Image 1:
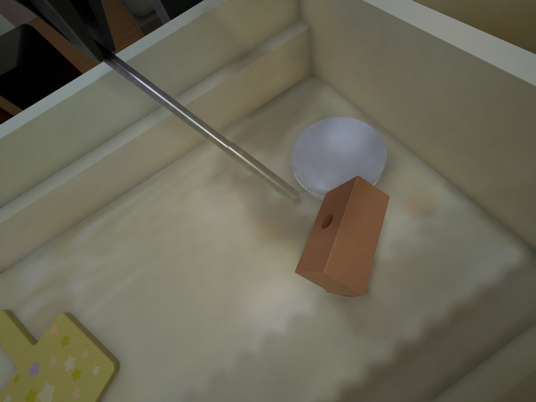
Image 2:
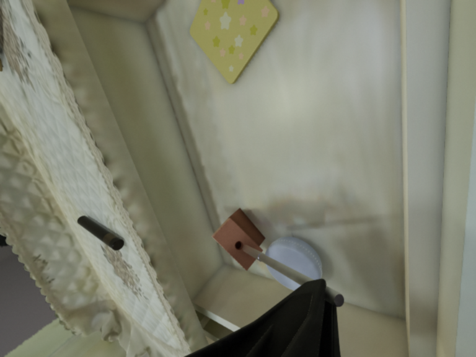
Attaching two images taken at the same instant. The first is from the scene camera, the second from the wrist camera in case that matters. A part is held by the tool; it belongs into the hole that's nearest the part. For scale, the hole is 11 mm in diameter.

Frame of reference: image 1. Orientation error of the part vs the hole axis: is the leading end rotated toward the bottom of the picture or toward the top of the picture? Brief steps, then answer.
Leading end at (295, 197)
50 mm back along its center line: (228, 147)
If it were straight, that would be at (224, 153)
The difference has a component of 7.5 px toward the top of the picture
At about 1.72 px/mm, that's 7.5 / 1.72 = 4.4 mm
Its tail end leans asin(4.4 / 50) = 5° that way, so its leading end points toward the bottom of the picture
=> Down
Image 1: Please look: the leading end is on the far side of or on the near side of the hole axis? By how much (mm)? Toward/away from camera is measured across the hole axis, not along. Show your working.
Image 1: leading end at (295, 197), hole at (327, 221)
Image 2: leading end at (245, 248), hole at (239, 245)
Let g be the gap along the axis, d the offset away from image 1's camera, and s the offset downward in image 1
s ≈ -2.3 mm
In image 1 it looks 23.3 mm out along the axis: 0.92 g + 0.4 d = 23.3
In image 2 it looks 0.0 mm across the axis (down is positive): -0.68 d - 0.74 s = 0.0
Solving: g = 24.2 mm, d = 2.5 mm
=> Far side, 2.5 mm
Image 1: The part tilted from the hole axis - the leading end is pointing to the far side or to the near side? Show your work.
If it were straight, the part would be seen about 76° from end-on
It's seen about 79° from end-on
Its tail end leans 79 - 76 = 3° to the far side, so its leading end points to the near side
=> Near side
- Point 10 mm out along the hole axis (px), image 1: (313, 213)
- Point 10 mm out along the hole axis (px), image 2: (240, 246)
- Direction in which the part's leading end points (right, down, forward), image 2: [-0.28, 0.16, 0.95]
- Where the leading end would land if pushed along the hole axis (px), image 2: (241, 246)
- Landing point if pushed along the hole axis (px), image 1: (327, 217)
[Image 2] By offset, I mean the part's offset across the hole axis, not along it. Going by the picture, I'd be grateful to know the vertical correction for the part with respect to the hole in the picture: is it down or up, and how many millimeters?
Up, 1.3 mm
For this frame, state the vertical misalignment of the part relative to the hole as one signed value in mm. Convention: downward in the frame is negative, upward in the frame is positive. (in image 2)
-1.3 mm
